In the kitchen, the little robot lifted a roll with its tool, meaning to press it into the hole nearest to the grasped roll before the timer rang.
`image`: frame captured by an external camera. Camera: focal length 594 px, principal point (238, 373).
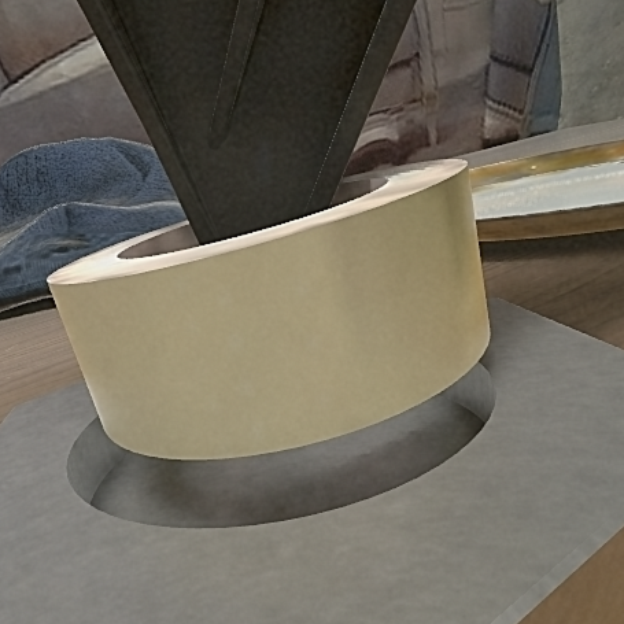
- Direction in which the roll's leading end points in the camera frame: [0.26, 0.91, 0.33]
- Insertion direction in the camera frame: [0.21, 0.92, 0.32]
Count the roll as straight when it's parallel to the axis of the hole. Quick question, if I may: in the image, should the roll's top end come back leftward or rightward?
It should come back 3° rightward.
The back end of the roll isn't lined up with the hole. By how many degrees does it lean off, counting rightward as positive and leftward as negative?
-3°
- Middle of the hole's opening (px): (271, 403)
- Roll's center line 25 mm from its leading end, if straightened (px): (258, 222)
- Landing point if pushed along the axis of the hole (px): (290, 379)
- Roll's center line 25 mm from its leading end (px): (251, 224)
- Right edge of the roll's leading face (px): (474, 309)
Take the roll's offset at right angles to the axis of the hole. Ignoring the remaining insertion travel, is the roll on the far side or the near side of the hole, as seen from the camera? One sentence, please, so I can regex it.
It is on the far side.
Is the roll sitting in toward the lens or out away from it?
out
